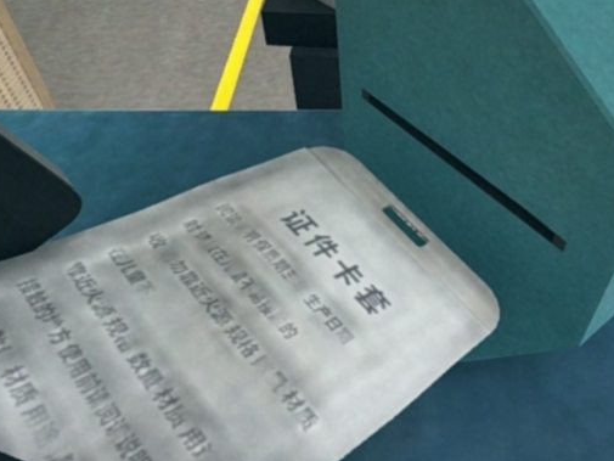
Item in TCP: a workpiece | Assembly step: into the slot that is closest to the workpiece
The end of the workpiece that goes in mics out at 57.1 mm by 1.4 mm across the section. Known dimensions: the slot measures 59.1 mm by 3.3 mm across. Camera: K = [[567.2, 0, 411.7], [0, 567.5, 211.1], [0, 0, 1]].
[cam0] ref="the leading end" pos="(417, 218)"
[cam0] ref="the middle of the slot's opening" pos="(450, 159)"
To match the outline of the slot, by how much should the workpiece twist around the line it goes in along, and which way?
Anticlockwise, 9°.
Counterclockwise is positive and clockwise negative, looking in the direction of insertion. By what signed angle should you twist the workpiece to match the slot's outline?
+9°
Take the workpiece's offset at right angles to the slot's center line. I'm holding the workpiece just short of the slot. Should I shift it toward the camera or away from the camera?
I should shift it toward the camera.
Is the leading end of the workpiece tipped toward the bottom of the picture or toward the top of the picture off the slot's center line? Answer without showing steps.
down
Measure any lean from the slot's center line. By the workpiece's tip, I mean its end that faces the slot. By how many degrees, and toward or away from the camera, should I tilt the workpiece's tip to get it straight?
12 degrees, toward the camera.
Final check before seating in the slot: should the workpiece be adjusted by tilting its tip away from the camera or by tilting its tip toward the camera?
It should be adjusted by tilting its tip 12° toward the camera.
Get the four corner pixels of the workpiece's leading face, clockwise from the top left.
(347, 148), (499, 294), (497, 297), (346, 152)
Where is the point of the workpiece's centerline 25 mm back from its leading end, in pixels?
(327, 267)
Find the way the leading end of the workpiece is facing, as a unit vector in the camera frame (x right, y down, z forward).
[0.68, -0.36, 0.64]
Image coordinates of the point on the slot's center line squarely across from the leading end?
(404, 184)
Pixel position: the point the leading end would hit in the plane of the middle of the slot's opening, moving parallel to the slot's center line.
(461, 191)
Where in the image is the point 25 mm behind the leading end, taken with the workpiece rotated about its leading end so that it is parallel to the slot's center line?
(320, 277)
